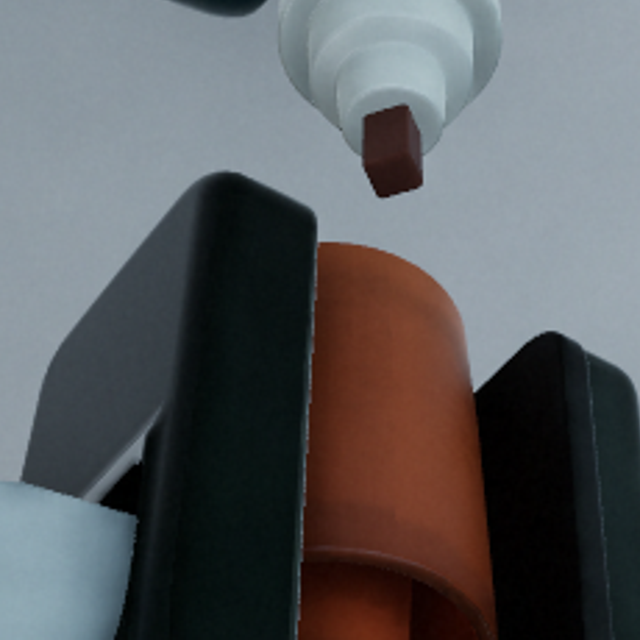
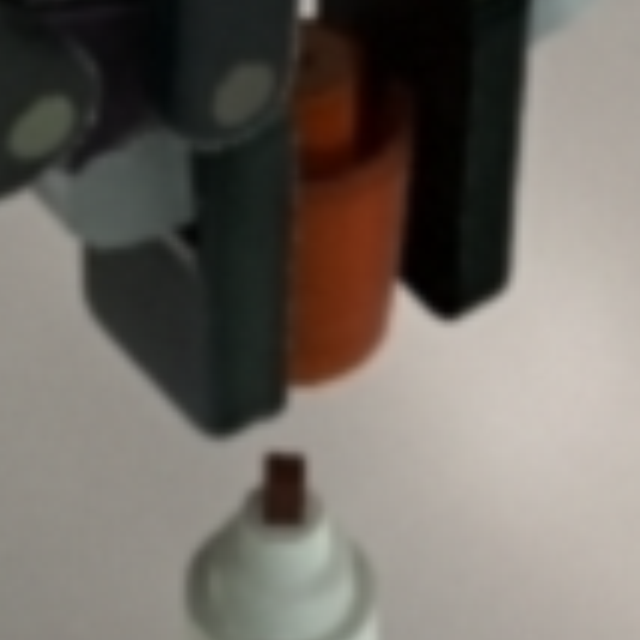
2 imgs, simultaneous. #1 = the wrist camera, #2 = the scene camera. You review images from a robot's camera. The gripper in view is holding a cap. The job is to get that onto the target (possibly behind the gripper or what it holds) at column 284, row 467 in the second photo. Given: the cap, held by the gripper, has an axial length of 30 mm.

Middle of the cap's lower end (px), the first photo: [327, 345]
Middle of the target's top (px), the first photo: [393, 177]
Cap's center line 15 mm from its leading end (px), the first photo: [323, 520]
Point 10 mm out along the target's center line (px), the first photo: [394, 269]
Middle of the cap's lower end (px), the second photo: [287, 310]
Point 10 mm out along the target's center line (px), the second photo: [287, 392]
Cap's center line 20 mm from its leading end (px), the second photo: [294, 147]
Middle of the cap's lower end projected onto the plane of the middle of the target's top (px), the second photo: [283, 426]
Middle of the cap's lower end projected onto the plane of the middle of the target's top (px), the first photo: [331, 197]

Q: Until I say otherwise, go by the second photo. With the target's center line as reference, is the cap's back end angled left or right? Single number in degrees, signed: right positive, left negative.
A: +1

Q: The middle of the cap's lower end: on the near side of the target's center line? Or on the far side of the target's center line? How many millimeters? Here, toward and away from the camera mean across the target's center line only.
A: 4.7 mm to the far side

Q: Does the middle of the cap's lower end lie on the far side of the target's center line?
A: Yes

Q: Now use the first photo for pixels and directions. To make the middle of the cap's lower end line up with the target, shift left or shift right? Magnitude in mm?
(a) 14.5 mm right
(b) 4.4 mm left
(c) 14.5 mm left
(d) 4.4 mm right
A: d

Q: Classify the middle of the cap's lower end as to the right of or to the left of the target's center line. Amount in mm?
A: 4.4 mm left
